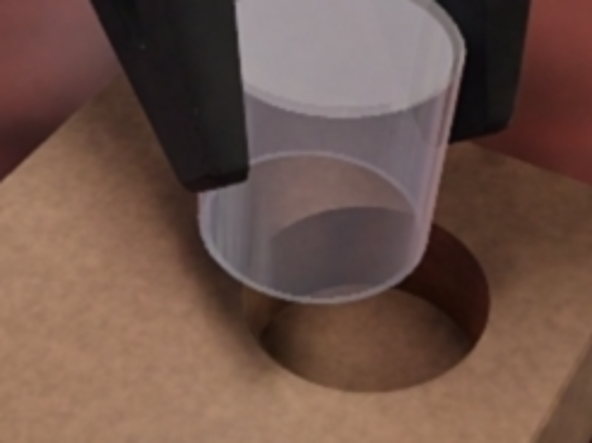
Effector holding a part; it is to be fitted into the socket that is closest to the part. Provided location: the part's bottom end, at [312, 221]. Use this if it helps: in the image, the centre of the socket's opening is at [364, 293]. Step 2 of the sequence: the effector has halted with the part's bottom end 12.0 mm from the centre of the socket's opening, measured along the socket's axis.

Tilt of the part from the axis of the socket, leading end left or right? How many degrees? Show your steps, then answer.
Leading end at [312, 221]
20 mm back along its center line: [328, 72]
If it were straight, that would be at [309, 79]
The difference has a component of 19.0 px right
At about 10.25 px/mm, that's 19.0 / 10.25 = 1.9 mm
Its top leans asin(1.9 / 20) = 5° that way, so its leading end points left
Final answer: Left, 5 deg
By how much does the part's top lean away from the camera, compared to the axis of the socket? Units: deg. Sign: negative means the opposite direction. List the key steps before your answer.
If it were straight, the part would be seen about 44° from end-on
It's seen about 48° from end-on
Its top leans 48 - 44 = 4° away from the camera, so its leading end points toward the camera
Final answer: 4
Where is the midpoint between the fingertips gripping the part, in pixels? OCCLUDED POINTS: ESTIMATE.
[346, 166]
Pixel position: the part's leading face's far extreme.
[313, 149]
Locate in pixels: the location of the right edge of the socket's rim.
[489, 294]
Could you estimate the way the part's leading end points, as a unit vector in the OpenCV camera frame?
[0.00, 0.73, 0.69]
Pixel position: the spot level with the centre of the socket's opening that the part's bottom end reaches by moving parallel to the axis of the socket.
[314, 292]
